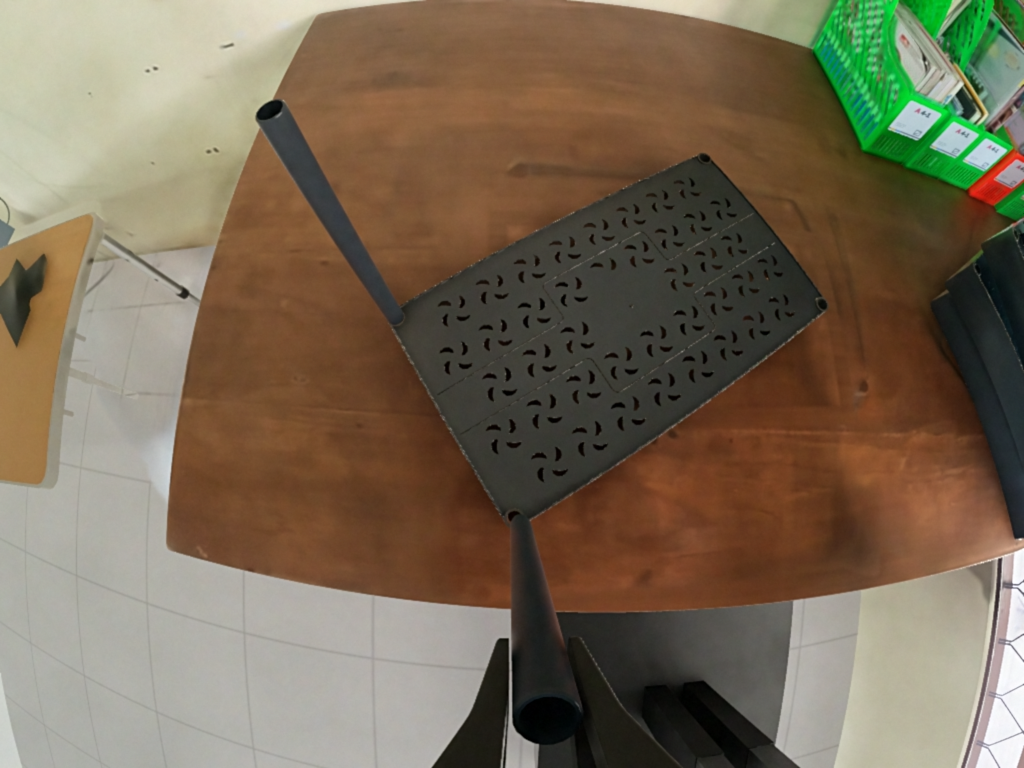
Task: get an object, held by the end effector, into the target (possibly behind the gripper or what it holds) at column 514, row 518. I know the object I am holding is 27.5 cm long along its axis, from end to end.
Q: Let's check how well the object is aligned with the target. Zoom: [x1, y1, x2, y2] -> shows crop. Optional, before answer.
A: [470, 460, 570, 560]
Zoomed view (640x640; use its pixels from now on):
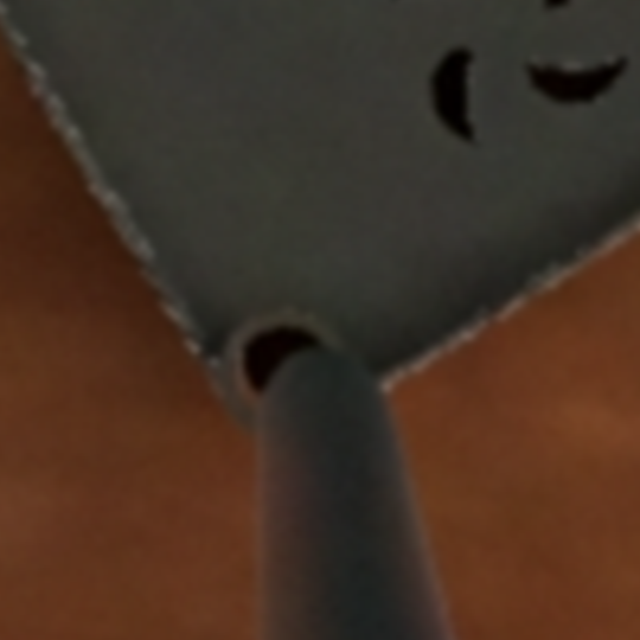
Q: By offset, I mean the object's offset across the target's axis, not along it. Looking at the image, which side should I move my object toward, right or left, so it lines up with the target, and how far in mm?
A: Left, 5 mm
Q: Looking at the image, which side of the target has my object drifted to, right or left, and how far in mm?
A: Right, 5 mm
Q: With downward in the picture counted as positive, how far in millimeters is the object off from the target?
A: +2 mm
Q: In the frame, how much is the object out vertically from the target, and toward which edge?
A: 2 mm, toward the bottom edge
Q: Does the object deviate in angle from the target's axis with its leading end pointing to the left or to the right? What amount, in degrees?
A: Left, 1°
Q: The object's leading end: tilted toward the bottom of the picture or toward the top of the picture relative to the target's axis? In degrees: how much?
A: Up, 7°
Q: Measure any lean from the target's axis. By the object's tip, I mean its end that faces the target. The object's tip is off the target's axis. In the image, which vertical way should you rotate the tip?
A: Down
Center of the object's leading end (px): (320, 397)
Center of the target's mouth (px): (283, 375)
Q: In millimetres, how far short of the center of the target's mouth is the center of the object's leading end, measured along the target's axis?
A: Hard to tell when looking along the axis: probably 0 to 23 mm. A look from the side would help.
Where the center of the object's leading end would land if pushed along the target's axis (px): (319, 392)
